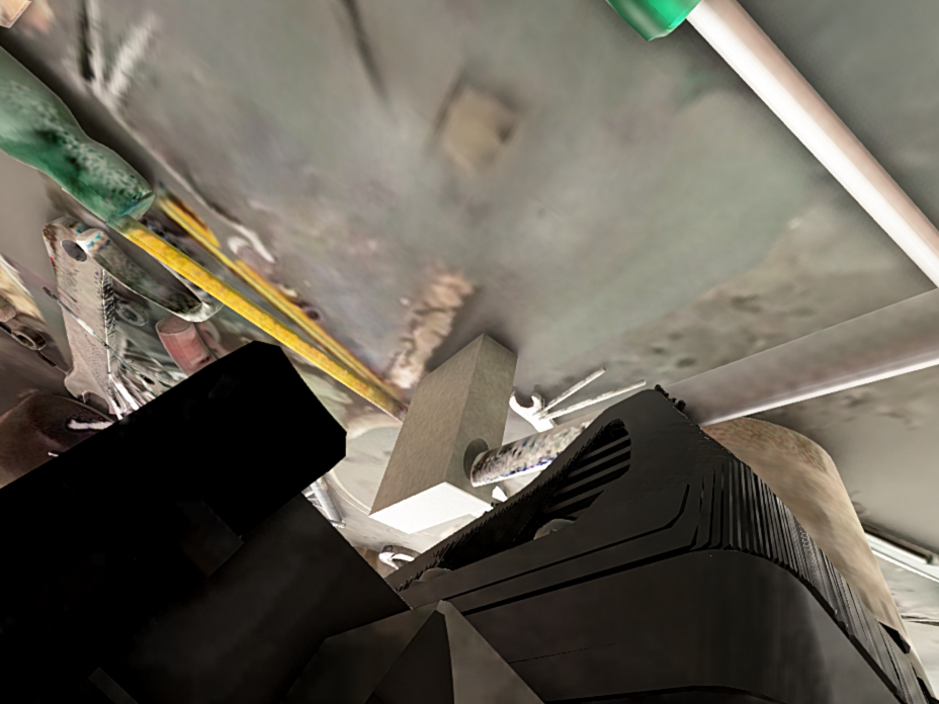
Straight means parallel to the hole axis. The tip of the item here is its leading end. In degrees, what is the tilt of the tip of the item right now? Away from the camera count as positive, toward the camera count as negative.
+6°
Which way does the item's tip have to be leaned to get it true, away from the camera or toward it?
Toward
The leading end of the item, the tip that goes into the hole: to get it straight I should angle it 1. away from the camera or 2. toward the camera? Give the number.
2
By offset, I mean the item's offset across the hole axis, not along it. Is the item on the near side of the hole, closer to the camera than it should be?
Yes
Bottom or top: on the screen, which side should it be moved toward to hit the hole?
top
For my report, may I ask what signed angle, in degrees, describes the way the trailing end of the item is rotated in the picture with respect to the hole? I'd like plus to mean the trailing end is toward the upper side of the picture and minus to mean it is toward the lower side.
-3°
